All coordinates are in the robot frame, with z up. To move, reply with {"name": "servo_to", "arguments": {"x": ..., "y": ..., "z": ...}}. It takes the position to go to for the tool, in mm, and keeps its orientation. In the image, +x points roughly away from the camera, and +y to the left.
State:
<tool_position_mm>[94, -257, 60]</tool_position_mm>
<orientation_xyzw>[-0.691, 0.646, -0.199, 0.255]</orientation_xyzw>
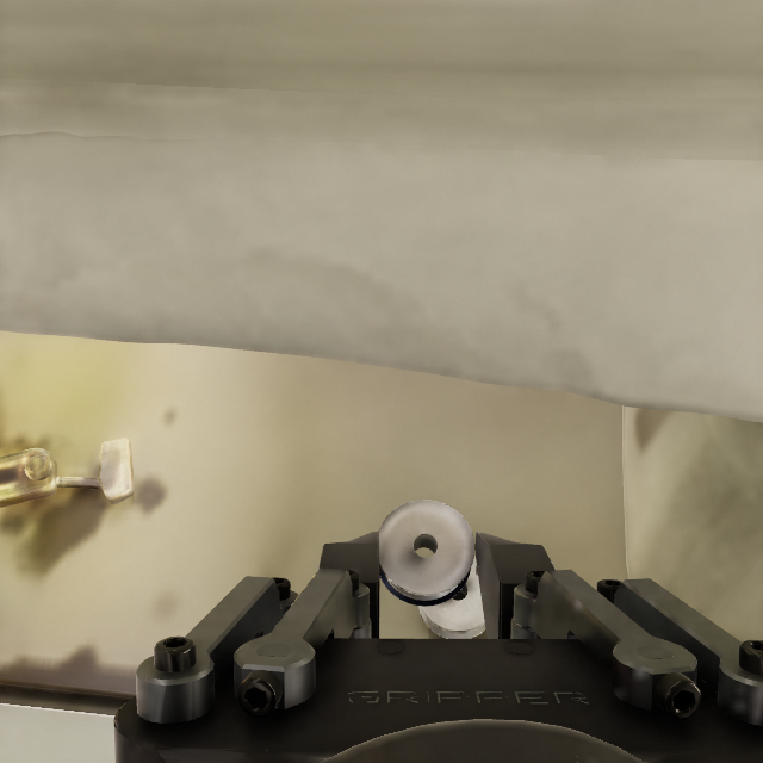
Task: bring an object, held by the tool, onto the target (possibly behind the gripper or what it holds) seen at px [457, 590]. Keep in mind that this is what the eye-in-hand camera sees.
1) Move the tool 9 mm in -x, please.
{"name": "servo_to", "arguments": {"x": 85, "y": -257, "z": 60}}
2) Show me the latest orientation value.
[-0.691, 0.646, -0.199, 0.255]
